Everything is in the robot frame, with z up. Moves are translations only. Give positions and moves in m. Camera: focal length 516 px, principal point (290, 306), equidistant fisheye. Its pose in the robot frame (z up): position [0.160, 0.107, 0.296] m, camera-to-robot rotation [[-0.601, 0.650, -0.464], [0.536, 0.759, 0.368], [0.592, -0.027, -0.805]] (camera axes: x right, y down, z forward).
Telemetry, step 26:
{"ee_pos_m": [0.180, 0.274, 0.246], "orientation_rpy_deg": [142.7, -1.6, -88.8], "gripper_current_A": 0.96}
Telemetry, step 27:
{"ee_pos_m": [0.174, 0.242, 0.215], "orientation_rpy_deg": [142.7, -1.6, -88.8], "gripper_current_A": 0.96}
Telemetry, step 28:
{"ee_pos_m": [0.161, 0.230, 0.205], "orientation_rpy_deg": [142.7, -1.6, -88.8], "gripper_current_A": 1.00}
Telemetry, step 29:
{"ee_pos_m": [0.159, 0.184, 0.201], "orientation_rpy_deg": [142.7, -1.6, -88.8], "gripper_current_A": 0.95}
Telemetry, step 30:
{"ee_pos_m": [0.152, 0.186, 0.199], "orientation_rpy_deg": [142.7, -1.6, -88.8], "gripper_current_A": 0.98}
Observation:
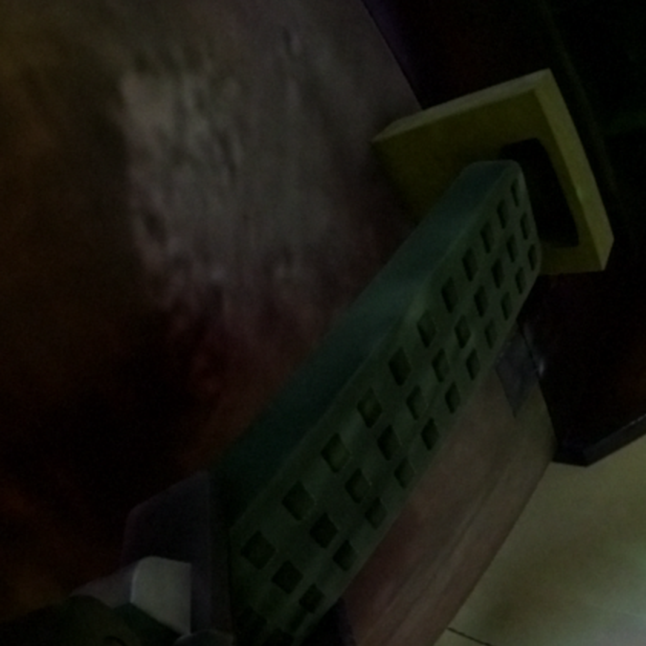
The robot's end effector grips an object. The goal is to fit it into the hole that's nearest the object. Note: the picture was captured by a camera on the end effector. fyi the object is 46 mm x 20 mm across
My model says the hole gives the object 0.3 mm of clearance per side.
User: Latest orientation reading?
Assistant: [142.7, -1.6, -88.8]

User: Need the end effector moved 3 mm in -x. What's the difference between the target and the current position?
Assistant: [-0.003, 0.000, 0.000]
